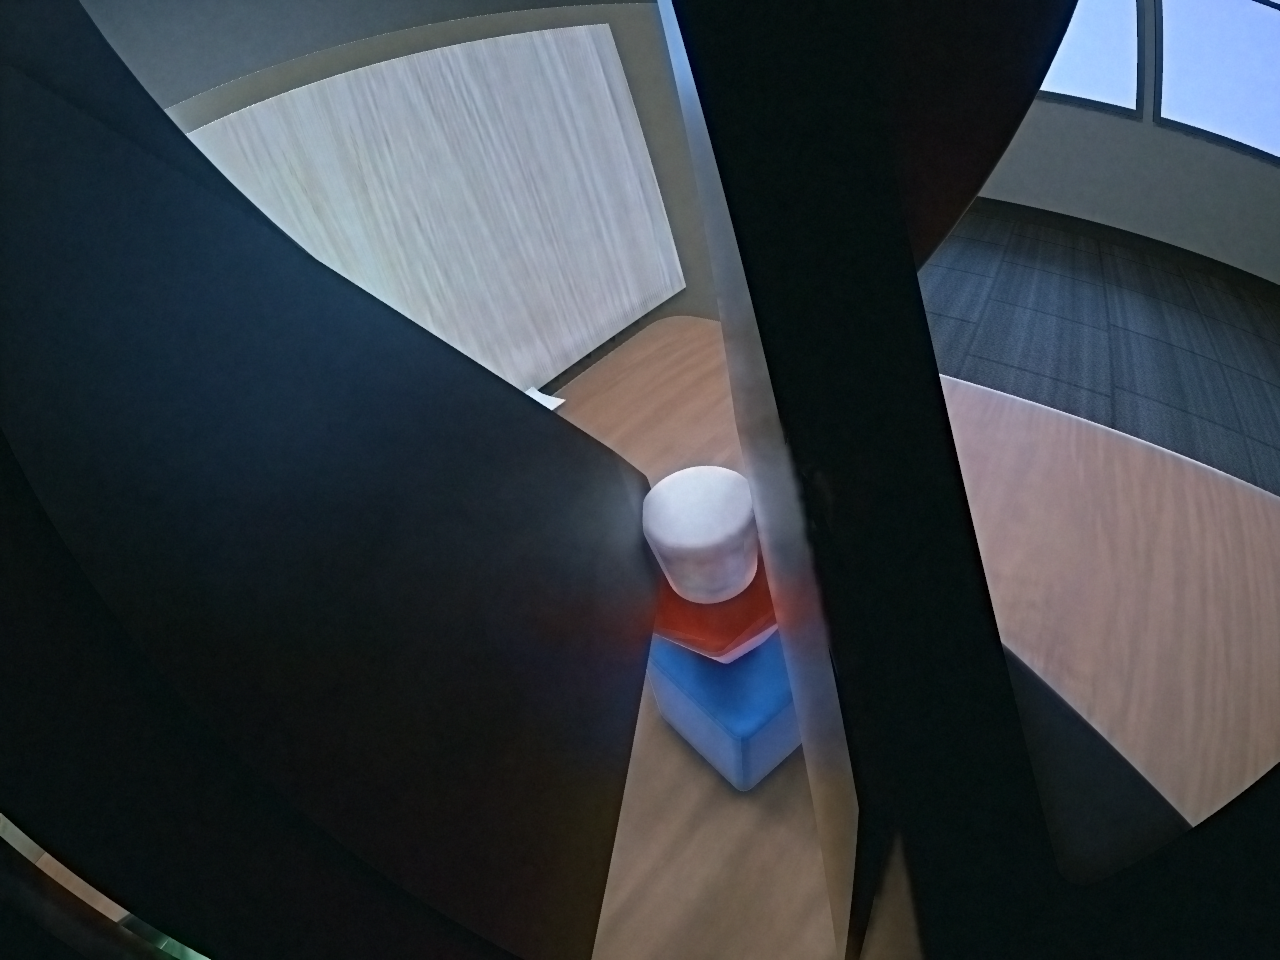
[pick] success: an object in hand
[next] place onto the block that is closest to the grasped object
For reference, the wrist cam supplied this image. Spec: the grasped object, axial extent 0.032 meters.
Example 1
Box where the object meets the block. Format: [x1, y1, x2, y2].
[480, 340, 990, 850]
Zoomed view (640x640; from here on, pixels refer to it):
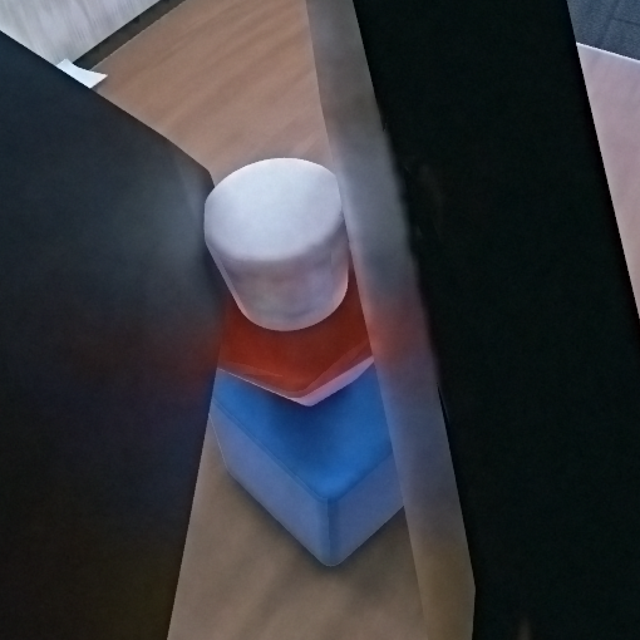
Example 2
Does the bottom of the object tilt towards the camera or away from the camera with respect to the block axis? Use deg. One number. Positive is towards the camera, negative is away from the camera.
0
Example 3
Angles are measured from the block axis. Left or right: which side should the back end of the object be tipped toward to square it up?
Right
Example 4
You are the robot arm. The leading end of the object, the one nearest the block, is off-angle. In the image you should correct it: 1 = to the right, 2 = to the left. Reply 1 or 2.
2
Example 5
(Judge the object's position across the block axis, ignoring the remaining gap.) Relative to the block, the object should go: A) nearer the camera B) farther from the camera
A
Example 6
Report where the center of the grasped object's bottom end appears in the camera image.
[309, 361]
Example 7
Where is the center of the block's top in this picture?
[335, 372]
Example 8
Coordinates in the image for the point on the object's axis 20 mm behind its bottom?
[288, 273]
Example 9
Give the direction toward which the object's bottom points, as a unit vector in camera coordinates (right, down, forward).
[0.24, 0.73, 0.63]
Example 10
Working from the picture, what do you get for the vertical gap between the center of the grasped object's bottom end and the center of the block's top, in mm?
1.2
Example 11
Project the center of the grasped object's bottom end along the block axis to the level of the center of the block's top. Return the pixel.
[309, 365]
